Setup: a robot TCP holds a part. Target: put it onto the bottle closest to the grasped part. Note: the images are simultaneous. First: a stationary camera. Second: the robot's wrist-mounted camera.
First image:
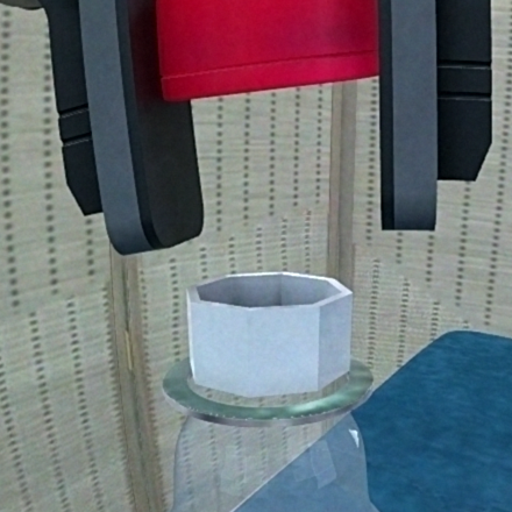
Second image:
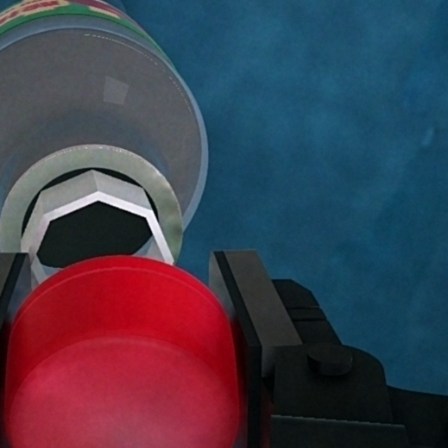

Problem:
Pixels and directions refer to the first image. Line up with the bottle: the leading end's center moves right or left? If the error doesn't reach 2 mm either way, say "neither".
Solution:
neither
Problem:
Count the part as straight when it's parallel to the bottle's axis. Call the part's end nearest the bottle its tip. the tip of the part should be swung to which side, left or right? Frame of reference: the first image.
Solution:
left
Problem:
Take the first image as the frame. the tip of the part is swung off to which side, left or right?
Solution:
right
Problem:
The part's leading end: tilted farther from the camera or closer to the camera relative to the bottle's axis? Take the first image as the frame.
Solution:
Farther
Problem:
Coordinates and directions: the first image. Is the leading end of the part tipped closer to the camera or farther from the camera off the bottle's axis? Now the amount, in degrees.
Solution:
Farther, 9.5°
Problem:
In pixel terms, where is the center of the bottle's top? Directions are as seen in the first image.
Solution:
[267, 288]
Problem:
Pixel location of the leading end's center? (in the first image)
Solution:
[274, 82]
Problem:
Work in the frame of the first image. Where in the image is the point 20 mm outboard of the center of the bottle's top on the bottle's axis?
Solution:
[268, 154]
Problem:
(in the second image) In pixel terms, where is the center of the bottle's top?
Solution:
[98, 263]
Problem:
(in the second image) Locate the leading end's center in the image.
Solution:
[120, 349]
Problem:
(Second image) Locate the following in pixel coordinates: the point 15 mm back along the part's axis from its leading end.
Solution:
[122, 425]
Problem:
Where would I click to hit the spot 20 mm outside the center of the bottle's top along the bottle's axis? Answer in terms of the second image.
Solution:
[110, 315]
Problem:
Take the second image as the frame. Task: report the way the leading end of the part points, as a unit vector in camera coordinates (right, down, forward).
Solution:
[-0.01, -0.42, 0.91]
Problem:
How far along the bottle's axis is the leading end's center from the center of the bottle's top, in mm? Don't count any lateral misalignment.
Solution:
30.5 mm
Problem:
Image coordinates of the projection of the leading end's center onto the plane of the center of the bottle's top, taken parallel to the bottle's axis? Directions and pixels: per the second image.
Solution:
[101, 264]
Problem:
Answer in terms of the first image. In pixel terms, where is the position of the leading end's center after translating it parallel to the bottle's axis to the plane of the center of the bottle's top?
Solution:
[270, 289]
